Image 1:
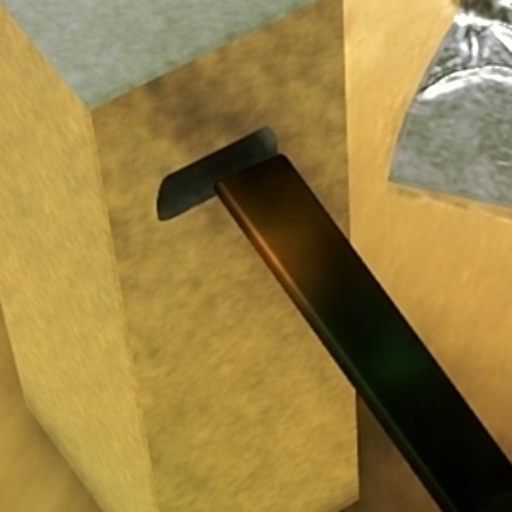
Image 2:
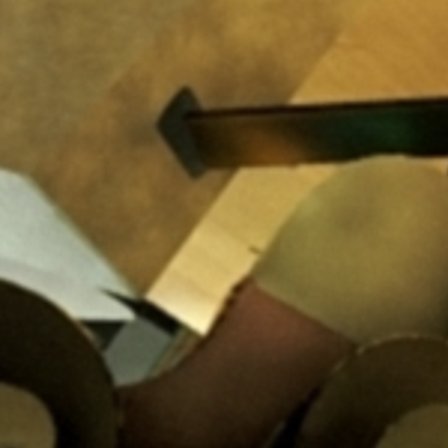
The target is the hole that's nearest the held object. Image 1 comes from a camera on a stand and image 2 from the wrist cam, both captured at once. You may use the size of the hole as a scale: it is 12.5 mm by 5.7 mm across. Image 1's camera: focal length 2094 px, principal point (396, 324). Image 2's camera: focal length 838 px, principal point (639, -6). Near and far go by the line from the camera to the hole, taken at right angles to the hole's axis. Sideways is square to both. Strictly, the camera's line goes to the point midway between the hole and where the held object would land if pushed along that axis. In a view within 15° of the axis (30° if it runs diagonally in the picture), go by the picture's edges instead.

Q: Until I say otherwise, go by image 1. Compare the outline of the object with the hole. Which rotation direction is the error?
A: Clockwise
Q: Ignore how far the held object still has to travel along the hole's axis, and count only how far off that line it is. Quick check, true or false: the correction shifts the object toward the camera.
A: False
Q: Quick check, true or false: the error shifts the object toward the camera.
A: True
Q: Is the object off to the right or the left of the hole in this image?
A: The right
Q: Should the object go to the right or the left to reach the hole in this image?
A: The left
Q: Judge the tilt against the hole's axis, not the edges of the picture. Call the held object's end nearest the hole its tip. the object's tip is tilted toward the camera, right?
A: yes
